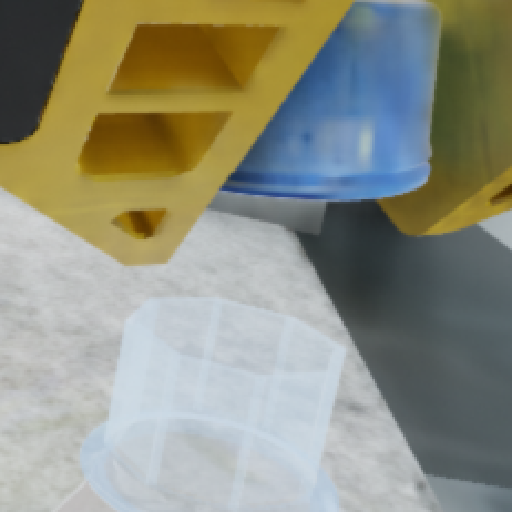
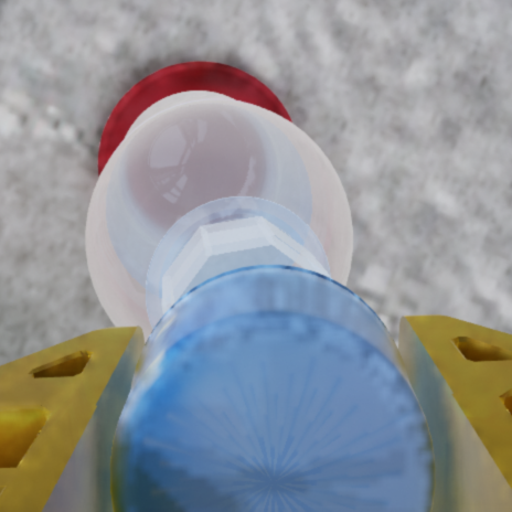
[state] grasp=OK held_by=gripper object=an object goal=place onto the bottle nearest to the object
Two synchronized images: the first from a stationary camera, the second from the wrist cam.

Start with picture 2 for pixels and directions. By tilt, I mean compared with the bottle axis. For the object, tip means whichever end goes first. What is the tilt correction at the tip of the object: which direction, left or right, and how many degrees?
Left, 6°
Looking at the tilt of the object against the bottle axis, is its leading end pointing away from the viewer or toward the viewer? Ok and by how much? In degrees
away, 3°
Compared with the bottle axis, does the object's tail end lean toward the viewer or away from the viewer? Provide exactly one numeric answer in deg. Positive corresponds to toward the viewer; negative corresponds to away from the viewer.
3
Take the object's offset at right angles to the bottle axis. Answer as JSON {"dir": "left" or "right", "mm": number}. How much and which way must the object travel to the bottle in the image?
{"dir": "right", "mm": 1}
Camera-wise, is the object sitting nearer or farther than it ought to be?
farther
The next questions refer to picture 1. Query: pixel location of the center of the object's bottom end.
x=279, y=166
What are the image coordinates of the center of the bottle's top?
x=238, y=334
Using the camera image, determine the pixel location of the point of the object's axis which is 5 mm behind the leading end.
x=283, y=122
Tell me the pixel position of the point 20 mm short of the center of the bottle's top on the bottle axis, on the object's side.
x=271, y=169
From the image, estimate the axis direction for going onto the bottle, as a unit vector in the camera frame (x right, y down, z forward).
[-0.17, 0.96, 0.22]
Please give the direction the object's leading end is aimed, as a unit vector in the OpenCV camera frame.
[-0.05, 0.97, 0.25]
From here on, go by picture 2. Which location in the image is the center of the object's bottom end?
x=270, y=398
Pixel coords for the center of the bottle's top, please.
x=251, y=325
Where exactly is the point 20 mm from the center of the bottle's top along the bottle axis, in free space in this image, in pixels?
x=270, y=380
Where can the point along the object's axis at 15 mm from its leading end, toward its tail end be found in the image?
x=272, y=461
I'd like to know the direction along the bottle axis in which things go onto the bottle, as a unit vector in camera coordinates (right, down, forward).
[-0.12, -0.01, 0.99]
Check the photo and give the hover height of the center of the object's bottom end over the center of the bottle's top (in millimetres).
21 mm
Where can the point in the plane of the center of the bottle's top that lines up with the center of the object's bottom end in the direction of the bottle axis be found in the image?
x=250, y=338
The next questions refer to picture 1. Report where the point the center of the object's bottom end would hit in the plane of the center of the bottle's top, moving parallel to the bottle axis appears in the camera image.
x=244, y=340
